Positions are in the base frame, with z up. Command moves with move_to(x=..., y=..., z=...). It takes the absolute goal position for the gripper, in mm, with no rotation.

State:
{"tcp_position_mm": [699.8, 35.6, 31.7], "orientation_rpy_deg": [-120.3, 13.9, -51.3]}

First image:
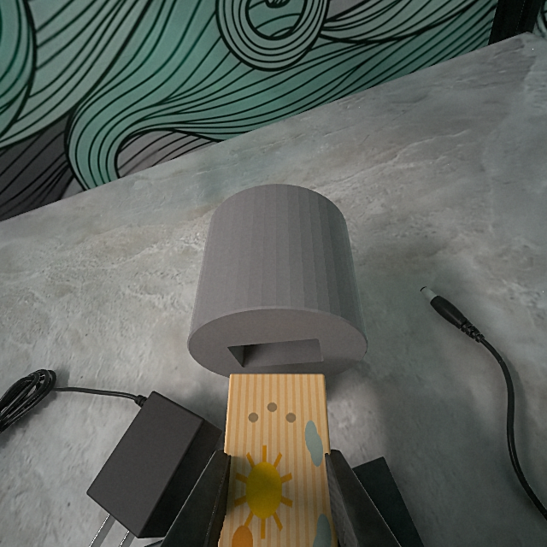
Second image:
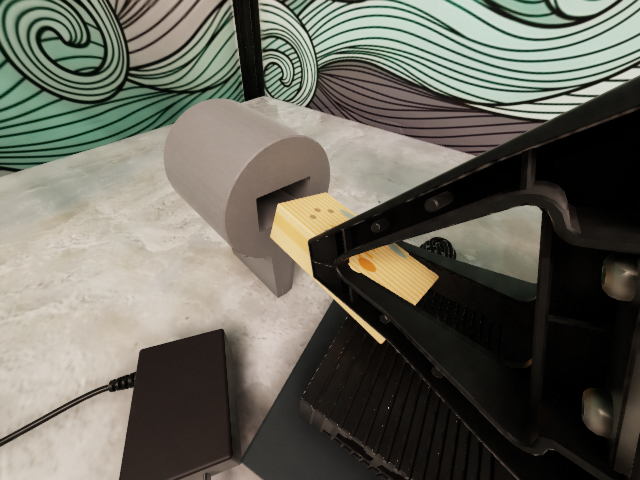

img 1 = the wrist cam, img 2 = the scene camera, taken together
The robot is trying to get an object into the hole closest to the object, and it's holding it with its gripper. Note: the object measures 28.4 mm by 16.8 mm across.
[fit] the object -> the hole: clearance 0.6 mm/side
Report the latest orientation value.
[-120.3, 13.9, -51.3]
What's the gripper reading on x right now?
699.8
